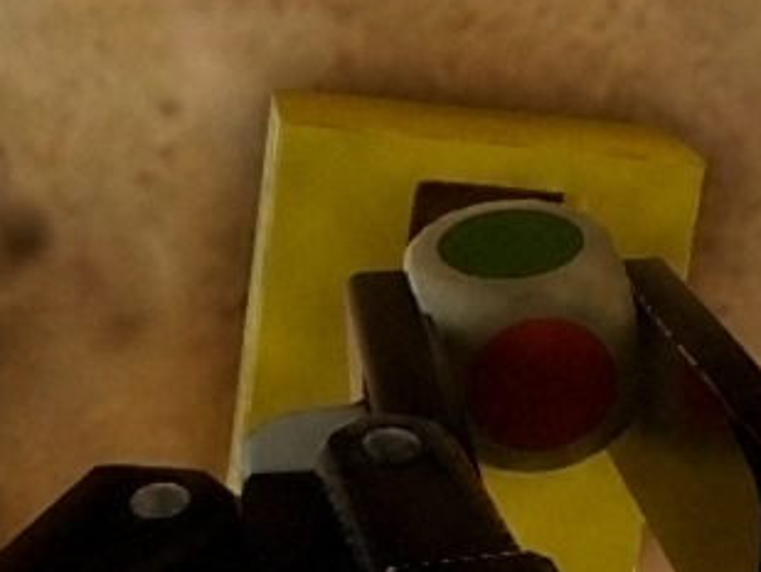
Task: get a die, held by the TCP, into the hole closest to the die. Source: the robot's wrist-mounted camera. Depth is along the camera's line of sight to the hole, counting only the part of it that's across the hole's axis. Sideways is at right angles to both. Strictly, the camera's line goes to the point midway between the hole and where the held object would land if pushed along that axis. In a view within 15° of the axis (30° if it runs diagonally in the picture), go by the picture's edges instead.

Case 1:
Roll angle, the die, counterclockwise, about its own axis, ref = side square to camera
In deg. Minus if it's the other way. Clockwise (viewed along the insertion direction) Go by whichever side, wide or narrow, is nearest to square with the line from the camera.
-15
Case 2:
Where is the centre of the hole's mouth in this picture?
(491,271)
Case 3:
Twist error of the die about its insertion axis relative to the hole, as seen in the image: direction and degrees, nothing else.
counterclockwise 15°
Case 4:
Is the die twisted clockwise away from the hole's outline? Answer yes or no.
No
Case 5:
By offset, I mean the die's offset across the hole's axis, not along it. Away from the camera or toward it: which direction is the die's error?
Toward the camera.
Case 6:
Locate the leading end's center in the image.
(498,283)
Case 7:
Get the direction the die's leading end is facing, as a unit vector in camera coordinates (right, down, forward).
[-0.03, -0.33, 0.94]
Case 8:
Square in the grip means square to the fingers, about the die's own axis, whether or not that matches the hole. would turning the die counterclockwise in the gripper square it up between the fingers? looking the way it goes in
no
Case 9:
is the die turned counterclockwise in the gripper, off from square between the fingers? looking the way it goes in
yes
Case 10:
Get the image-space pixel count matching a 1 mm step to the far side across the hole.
7.5
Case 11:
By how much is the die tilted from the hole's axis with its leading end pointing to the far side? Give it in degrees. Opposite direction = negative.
-7
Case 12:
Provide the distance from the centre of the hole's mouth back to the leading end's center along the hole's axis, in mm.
22.6 mm
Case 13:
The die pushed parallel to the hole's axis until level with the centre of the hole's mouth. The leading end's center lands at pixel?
(464,221)
